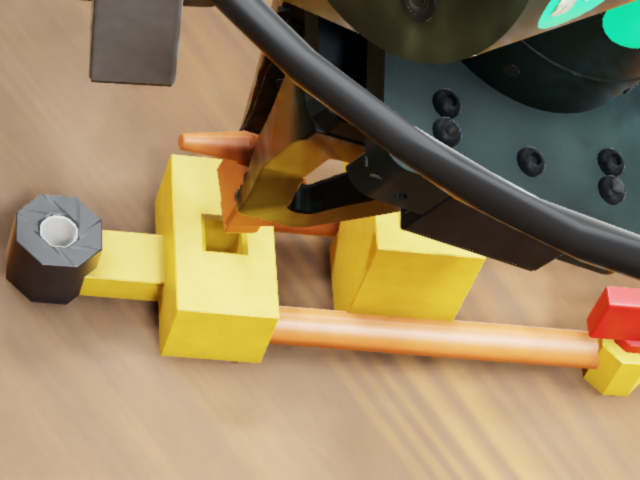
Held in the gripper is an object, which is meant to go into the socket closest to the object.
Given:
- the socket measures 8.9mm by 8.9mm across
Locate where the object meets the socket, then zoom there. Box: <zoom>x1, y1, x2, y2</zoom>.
<zoom>170, 170, 280, 280</zoom>
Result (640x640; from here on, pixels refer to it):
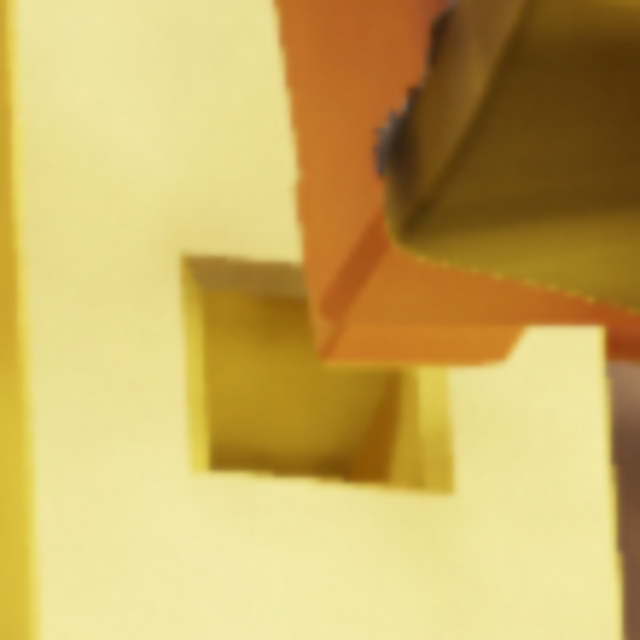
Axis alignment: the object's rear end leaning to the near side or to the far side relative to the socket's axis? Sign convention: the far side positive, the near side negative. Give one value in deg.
-7
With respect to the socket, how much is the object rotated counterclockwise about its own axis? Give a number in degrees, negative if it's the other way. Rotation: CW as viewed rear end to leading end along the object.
+7
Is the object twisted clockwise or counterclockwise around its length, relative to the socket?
Counterclockwise
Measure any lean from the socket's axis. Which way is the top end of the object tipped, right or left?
It's tipped right.
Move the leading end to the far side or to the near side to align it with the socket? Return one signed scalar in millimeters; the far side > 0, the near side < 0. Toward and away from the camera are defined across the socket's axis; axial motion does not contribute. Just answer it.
-1.3
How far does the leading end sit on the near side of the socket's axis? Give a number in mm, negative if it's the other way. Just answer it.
-1.3
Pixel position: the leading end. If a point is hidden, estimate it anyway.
(380, 304)
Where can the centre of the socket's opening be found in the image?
(317, 375)
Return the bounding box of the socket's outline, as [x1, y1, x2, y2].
[194, 265, 440, 485]
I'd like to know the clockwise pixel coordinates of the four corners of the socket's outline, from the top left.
(194, 265), (428, 286), (440, 485), (203, 464)
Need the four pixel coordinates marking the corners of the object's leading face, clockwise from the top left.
(287, 227), (450, 228), (472, 382), (309, 381)
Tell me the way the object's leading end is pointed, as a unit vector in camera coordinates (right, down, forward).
[-0.31, 0.43, 0.85]
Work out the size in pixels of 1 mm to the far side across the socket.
20.0
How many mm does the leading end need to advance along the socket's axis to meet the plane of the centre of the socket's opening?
4.1 mm
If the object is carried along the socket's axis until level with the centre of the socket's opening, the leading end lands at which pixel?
(357, 363)
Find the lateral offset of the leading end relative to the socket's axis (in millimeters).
1.9
